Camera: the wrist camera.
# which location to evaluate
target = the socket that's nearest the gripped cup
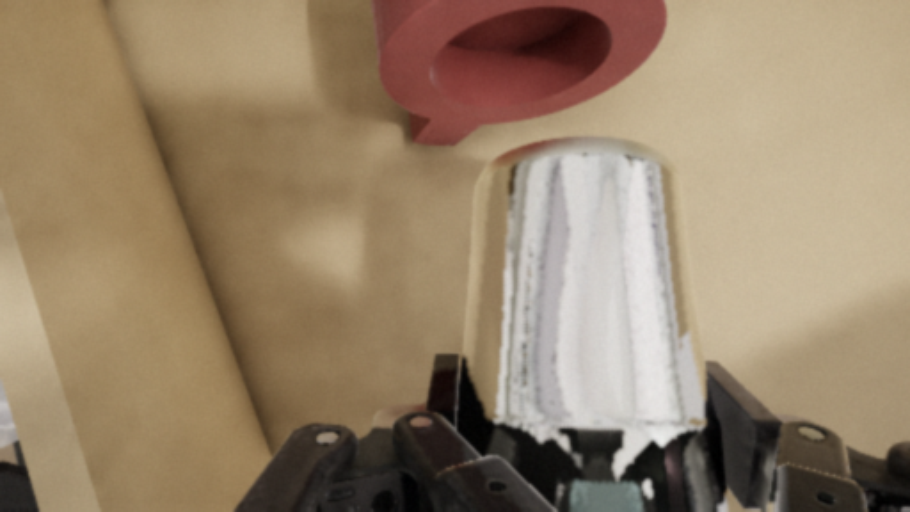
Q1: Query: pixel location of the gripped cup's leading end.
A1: (573, 172)

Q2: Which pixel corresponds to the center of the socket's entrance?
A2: (519, 64)

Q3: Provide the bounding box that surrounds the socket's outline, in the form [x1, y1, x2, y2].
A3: [430, 6, 612, 106]

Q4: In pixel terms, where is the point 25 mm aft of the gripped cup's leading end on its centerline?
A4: (575, 255)

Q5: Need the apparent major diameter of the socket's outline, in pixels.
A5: 186

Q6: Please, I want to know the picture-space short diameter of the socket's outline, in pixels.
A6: 92

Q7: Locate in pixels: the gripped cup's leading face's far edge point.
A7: (574, 202)

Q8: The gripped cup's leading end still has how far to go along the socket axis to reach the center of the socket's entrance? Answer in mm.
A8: 44.1 mm

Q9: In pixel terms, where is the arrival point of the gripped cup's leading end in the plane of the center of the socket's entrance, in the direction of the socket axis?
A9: (549, 37)

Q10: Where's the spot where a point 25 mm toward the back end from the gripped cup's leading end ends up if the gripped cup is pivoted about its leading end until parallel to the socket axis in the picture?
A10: (587, 255)

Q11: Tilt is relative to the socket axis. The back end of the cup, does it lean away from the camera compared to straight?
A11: No

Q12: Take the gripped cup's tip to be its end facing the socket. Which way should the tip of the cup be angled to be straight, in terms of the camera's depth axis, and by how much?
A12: Toward the camera, 5°

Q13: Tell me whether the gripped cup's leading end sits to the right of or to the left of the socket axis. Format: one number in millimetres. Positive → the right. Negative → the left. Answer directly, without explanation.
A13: 10.5

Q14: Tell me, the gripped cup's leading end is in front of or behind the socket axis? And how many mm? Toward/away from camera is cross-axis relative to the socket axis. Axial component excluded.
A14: 12.0 mm in front

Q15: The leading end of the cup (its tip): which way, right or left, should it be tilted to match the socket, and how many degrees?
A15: Left, 8°

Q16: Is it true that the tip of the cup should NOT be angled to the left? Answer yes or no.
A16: no
